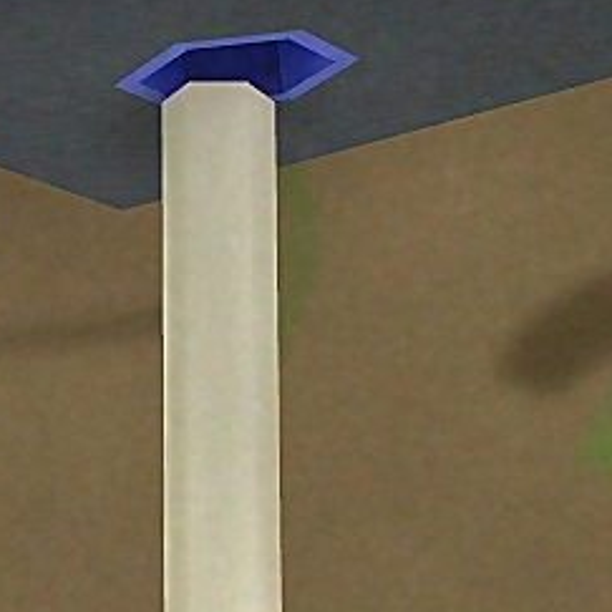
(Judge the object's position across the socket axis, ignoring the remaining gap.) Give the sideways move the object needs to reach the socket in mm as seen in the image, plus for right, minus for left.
+0.9 mm

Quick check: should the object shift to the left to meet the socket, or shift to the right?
It should shift to the right.

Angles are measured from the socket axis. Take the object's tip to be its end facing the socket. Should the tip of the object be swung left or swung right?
It should be swung left.

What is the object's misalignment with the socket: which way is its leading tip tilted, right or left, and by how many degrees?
Right, 5.6 degrees

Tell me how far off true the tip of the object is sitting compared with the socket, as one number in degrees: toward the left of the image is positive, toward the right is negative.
-5.6°

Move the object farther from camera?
No

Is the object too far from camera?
Yes

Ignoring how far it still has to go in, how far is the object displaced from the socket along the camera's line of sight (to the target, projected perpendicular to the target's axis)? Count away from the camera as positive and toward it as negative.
+1.9 mm

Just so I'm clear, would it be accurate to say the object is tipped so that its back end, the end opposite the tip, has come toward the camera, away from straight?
Yes
